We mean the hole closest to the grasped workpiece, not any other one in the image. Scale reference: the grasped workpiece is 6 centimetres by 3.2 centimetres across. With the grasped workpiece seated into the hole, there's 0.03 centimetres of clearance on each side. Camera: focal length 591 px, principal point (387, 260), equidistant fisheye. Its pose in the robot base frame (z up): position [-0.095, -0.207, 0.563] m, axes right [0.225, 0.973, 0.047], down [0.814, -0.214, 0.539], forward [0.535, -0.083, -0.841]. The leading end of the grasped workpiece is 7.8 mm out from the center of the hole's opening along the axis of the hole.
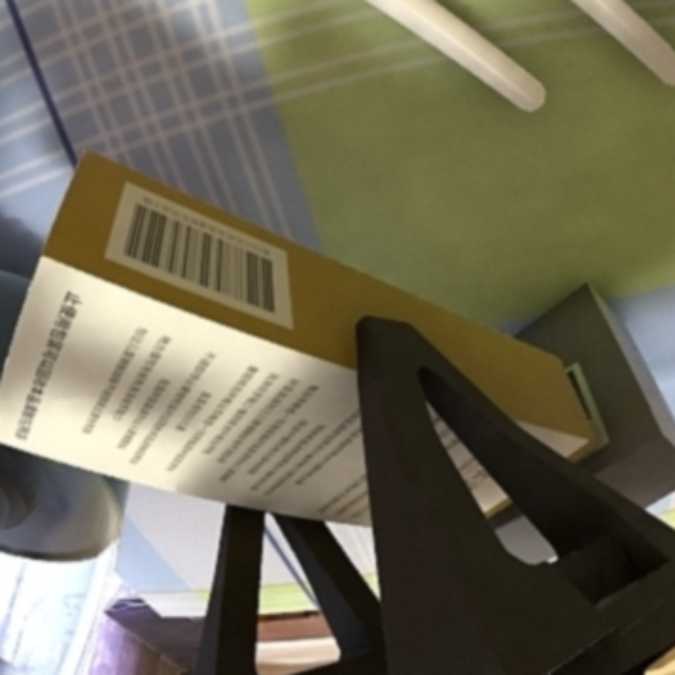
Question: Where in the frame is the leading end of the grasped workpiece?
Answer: (507, 452)

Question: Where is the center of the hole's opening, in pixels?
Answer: (510, 451)

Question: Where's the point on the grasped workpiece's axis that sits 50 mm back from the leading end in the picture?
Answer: (382, 421)

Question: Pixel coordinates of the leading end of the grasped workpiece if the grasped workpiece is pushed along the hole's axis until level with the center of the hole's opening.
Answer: (521, 461)

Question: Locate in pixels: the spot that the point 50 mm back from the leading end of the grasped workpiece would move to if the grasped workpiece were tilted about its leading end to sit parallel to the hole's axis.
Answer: (398, 375)

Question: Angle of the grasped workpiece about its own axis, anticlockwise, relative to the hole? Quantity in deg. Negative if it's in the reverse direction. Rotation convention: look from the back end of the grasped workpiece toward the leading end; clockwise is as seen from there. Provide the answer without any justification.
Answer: -1

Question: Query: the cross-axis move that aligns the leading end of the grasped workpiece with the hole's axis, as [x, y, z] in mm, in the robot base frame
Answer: [1.6, -2.6, -6.1]

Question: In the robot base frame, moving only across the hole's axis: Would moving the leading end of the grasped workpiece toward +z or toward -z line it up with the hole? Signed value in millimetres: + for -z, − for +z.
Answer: 6.1

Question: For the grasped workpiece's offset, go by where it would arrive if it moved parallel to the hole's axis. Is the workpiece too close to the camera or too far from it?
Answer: Too close

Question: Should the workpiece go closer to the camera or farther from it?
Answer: Farther

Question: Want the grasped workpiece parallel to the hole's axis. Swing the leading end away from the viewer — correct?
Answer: no

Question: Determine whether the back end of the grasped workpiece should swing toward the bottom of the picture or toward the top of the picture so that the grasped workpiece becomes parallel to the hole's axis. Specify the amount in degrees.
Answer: up, 14°

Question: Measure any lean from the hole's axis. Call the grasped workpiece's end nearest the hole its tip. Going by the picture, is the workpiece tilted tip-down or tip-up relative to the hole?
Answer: tip-up

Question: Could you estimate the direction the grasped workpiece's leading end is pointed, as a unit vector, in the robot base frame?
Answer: [0.74, 0.64, -0.20]

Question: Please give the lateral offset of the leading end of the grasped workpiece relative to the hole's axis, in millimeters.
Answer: 6.8 mm
